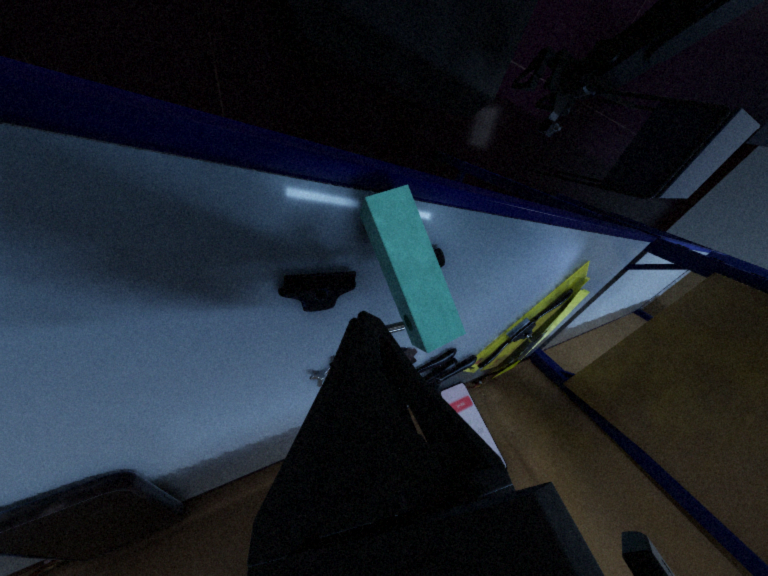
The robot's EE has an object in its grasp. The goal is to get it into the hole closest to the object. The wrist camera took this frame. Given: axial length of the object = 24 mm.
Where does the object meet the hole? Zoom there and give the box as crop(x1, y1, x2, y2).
crop(330, 280, 430, 380)
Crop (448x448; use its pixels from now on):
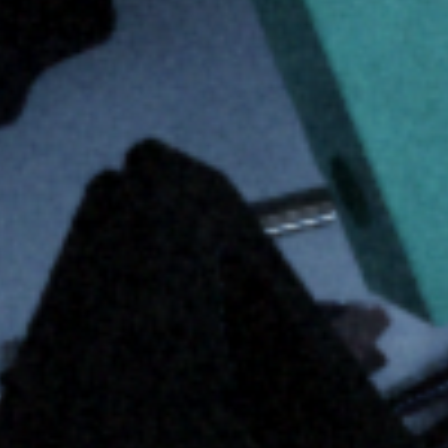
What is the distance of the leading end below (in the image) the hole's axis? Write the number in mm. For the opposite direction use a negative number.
0
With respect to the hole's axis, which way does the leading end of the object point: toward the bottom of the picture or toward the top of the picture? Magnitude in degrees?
down, 12°
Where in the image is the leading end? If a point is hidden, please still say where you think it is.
(331, 203)
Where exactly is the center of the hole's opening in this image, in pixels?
(349, 192)
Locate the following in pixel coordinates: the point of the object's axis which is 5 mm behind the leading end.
(293, 212)
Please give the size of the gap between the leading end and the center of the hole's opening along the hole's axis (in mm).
2 mm
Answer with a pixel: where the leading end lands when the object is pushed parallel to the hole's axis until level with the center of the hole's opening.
(346, 196)
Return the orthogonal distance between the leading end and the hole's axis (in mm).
2 mm
